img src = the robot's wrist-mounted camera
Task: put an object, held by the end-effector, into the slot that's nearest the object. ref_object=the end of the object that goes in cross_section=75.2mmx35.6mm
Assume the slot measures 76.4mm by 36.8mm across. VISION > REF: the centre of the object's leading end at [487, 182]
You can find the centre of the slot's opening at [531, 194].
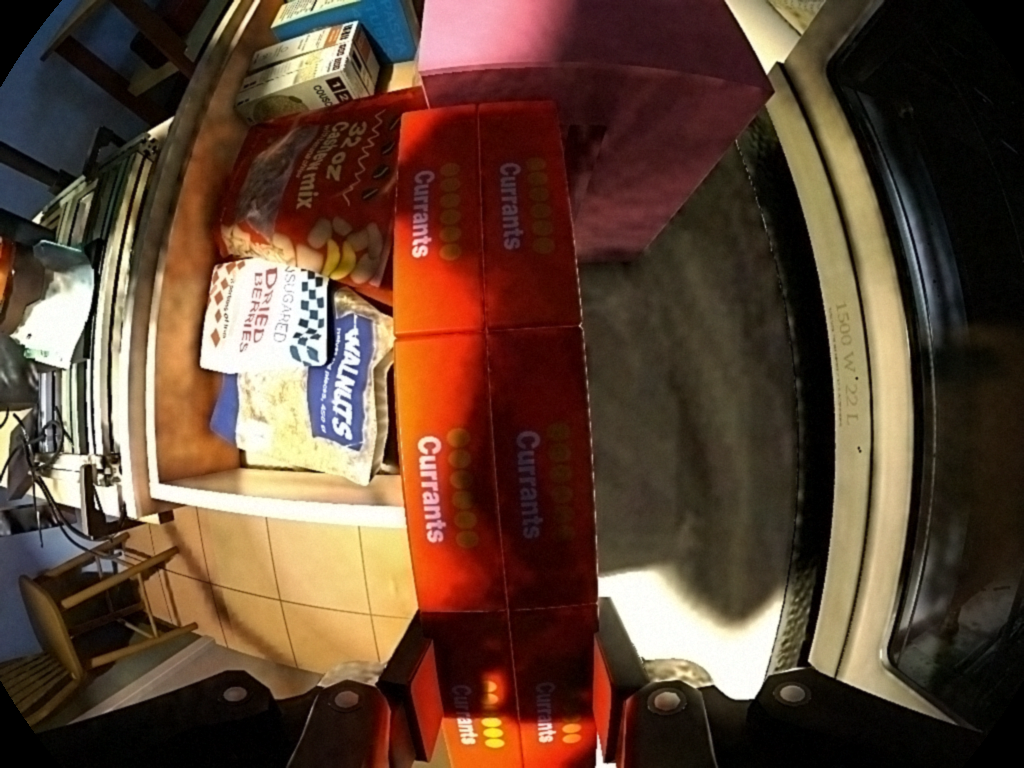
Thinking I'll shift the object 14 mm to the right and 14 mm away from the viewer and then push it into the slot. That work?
Yes. It's already straight, so go ahead.
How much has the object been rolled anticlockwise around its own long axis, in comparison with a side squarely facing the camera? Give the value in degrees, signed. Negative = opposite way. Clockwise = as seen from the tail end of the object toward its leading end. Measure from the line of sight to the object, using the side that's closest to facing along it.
+2
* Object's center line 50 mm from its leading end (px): [496, 341]
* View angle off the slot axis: 61°
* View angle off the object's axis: 58°
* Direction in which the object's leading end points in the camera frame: [-0.06, -1.00, 0.06]
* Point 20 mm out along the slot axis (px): [536, 247]
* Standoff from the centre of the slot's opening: 2 mm
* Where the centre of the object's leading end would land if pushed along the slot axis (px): [487, 176]
